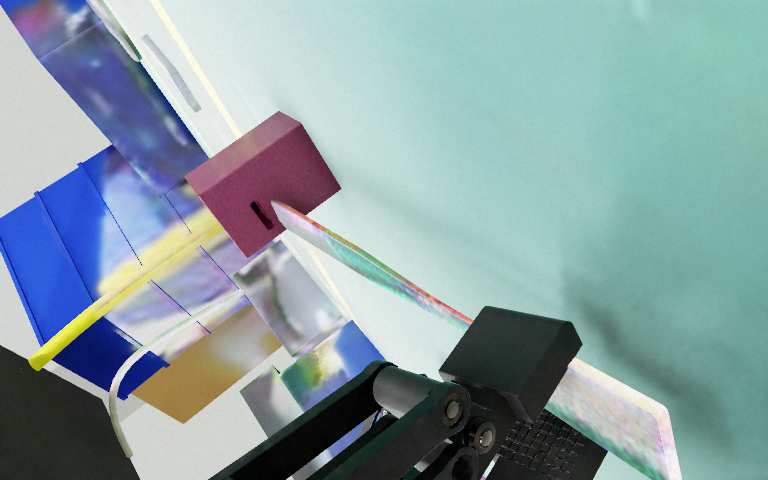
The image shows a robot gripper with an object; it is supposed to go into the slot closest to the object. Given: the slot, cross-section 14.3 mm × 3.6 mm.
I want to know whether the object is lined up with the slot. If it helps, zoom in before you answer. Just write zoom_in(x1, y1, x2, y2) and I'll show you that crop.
zoom_in(230, 170, 340, 280)
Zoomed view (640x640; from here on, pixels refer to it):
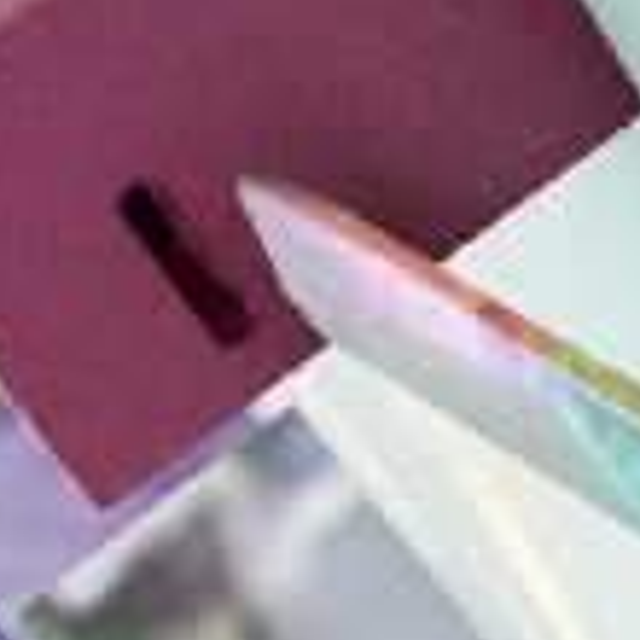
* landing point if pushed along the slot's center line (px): (260, 224)
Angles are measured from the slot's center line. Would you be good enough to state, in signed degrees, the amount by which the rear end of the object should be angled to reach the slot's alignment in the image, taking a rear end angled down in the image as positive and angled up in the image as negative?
+5°
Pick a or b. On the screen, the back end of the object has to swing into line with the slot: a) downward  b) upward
a
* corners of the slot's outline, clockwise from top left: (111, 200), (154, 169), (265, 325), (224, 355)
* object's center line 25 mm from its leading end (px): (407, 317)
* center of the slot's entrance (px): (189, 263)
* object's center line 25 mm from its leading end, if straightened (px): (393, 353)
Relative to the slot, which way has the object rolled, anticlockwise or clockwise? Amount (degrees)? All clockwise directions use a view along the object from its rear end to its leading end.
10° clockwise
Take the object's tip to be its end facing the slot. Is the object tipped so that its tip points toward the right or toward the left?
Its tip points toward the left.
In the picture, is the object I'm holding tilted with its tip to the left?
Yes
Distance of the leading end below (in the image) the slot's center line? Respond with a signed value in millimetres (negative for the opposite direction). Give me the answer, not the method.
-2.1
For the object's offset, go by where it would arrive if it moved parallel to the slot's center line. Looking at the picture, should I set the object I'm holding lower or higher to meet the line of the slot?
lower
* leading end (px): (272, 236)
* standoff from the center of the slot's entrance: 2.8 mm
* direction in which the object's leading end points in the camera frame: [-0.48, -0.24, 0.84]
